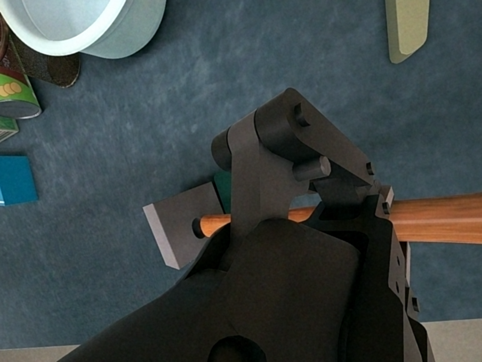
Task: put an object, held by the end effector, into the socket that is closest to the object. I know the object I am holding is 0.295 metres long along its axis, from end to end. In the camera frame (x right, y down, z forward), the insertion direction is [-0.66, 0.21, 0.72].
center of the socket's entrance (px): (199, 228)
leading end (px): (207, 225)
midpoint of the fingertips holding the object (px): (376, 220)
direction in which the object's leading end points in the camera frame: [-0.67, 0.20, 0.71]

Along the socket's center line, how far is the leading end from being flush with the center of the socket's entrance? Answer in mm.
Hard to tell from this far: roughly 12 to 39 mm. A closer look would help.
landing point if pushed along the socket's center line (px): (201, 226)

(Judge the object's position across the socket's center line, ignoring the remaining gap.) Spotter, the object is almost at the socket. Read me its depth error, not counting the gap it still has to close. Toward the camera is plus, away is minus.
-2.5 mm

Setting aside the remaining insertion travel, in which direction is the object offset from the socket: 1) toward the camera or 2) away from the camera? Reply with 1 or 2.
2

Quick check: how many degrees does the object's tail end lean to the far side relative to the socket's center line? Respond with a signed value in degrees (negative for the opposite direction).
1
